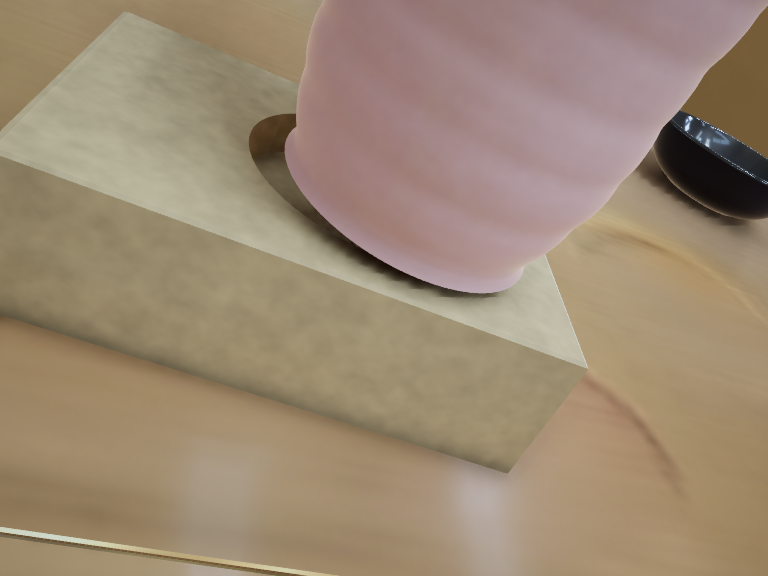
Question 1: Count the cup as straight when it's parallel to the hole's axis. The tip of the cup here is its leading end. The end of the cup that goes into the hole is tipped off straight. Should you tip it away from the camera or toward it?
toward
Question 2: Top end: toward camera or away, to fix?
away
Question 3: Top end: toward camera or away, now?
toward
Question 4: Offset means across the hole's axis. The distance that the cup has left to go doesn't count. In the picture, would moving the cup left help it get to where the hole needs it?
Yes
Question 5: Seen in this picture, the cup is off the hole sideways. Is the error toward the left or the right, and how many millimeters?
Toward the right, 7.3 mm
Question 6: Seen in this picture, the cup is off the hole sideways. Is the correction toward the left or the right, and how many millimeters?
Toward the left, 7.3 mm
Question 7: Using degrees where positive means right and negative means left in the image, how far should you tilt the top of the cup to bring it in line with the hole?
-3°
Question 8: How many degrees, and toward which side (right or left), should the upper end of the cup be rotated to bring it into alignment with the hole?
3° to the left
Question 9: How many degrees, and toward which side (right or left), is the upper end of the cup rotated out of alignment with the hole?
3° to the right
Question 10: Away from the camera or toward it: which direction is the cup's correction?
Away from the camera.
